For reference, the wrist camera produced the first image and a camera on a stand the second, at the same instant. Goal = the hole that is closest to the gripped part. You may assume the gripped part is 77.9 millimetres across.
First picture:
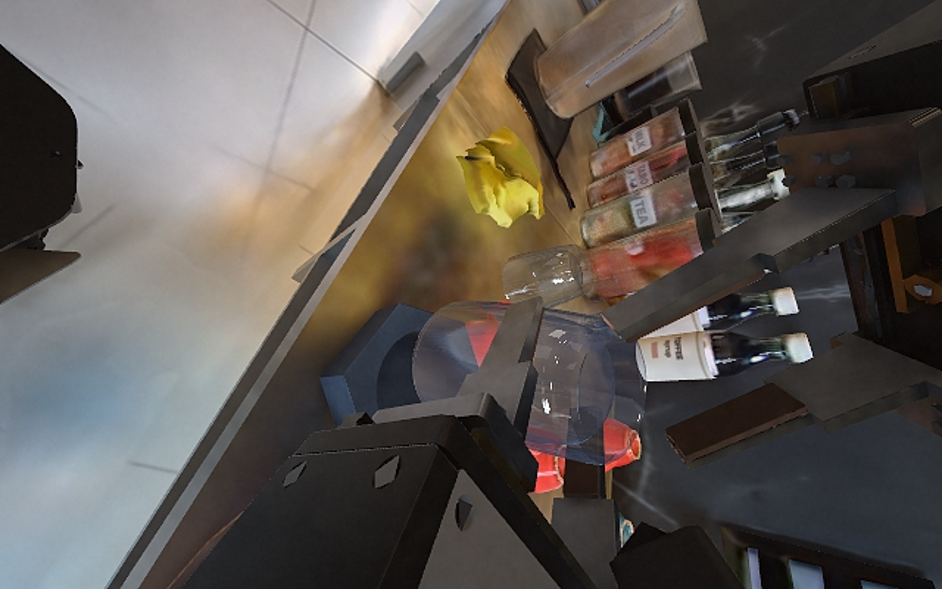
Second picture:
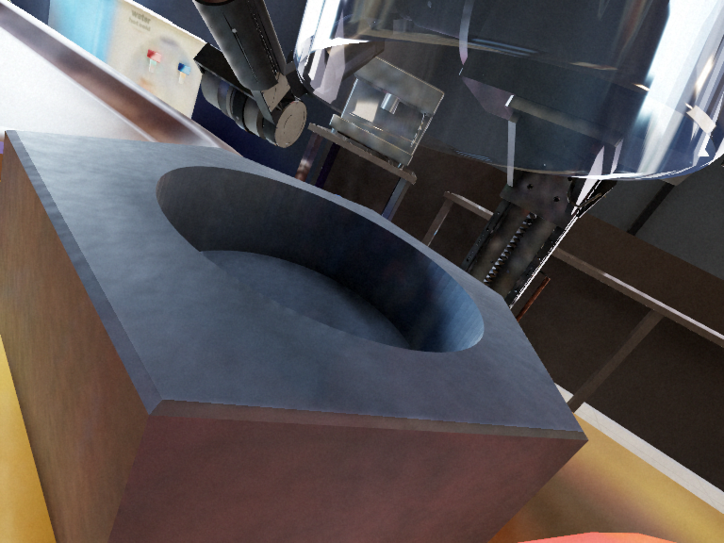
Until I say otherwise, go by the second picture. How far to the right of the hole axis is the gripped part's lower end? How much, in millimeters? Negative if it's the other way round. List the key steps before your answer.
Leading end at [474, 132], hole at [339, 240]
Gap along the axis ≈ 35.5 mm
Pushed straight in, it lands at [395, 272]
Its miss has a component of 65.0 px right
Scale that way ≈ 4.02 px/mm
Offset = 65.0 / 4.02 = 16.2 mm
So: 16.2
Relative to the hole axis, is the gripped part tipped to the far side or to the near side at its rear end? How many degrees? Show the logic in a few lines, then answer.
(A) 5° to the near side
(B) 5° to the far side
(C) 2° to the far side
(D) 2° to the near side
If it were straight, the gripped part would be seen about 97° from end-on
It's seen about 102° from end-on
Its rear end leans 102 - 97 = 5° to the far side, so its leading end points to the near side
So: B
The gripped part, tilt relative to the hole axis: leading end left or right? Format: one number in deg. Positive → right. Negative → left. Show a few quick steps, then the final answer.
Leading end at [474, 132]
20 mm back along its center line: [508, 28]
If it were straight, that would be at [531, 31]
The difference has a component of 20.8 px left
At about 5.12 px/mm, that's 20.8 / 5.12 = 4.1 mm
Its rear end leans asin(4.1 / 20) = 12° that way, so its leading end points right
So: 12
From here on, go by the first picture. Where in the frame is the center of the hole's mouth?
[427, 386]
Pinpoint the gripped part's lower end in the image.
[464, 360]
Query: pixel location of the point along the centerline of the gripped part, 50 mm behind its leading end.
[519, 371]
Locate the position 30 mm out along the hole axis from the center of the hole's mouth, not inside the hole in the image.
[456, 385]
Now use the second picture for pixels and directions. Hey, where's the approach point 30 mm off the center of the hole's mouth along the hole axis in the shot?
[395, 123]
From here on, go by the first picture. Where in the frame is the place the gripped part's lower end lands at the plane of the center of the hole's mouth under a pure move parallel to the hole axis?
[431, 363]
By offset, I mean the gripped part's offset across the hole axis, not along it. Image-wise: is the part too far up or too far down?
Too far up
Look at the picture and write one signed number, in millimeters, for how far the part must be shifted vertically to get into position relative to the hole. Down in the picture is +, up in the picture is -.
+15.7 mm
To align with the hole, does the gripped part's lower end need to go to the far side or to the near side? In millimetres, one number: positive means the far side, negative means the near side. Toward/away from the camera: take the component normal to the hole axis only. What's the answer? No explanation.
-4.0
